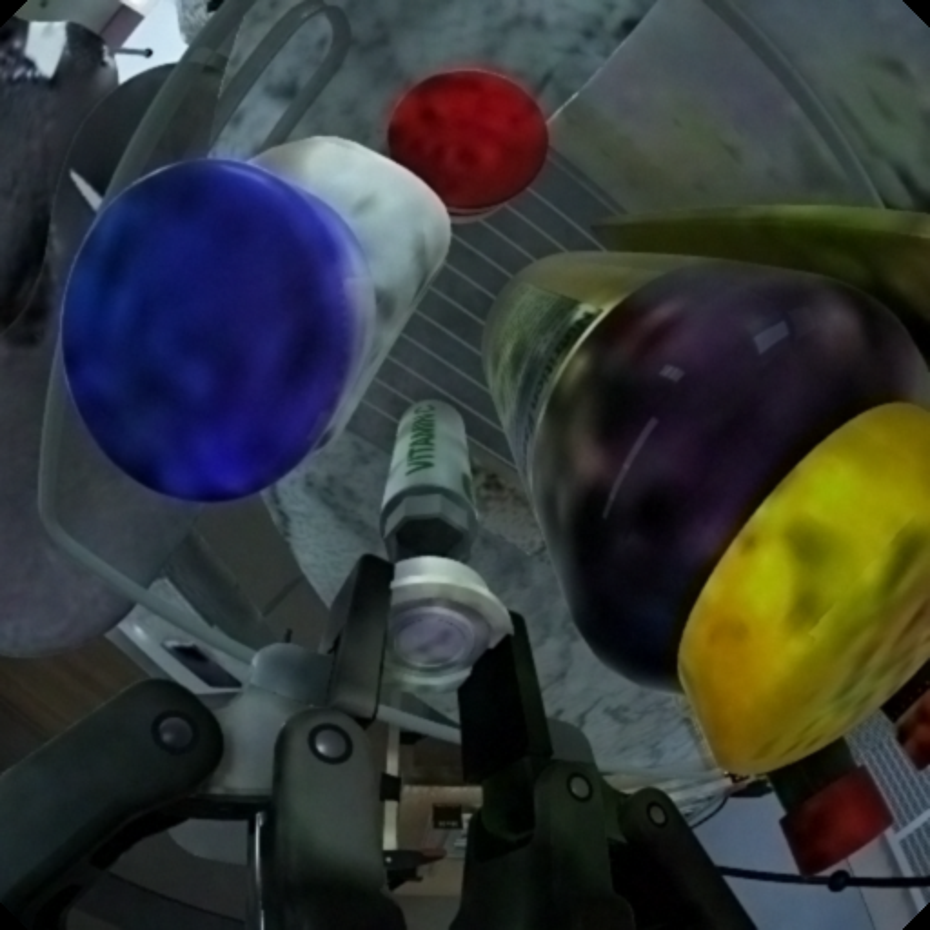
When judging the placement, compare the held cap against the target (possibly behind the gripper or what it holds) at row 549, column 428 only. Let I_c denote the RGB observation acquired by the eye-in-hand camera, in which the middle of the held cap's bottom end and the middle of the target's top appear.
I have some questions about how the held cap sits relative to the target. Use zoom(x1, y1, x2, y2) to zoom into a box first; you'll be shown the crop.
zoom(300, 460, 510, 670)
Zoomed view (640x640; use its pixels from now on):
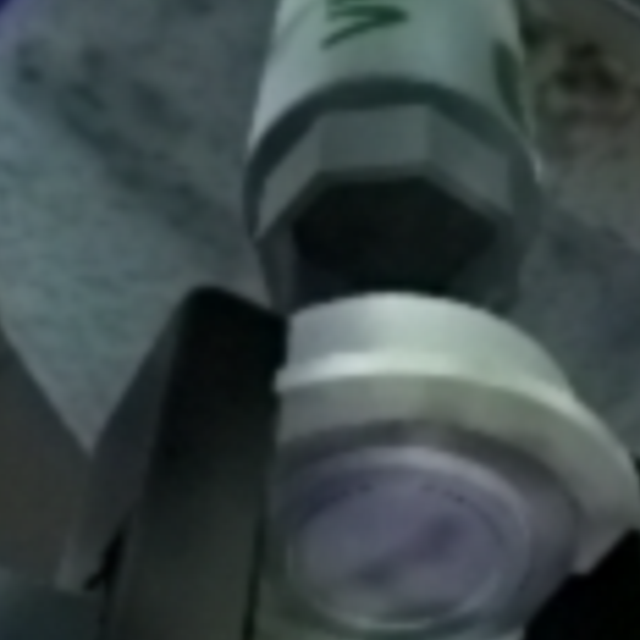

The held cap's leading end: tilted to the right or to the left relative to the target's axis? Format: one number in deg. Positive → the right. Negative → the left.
-2

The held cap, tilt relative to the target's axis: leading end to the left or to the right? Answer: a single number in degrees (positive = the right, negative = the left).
-2

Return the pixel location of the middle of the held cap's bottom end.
(391, 442)

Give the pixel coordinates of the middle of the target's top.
(389, 272)

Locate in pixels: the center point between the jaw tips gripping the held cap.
(392, 460)

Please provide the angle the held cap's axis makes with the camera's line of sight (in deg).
41°

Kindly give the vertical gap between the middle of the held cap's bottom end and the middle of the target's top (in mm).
19.2 mm

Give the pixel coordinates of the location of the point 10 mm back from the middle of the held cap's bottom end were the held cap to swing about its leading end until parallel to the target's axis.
(390, 541)

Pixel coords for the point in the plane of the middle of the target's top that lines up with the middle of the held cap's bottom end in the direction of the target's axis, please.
(393, 286)

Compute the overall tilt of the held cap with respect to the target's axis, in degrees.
4°
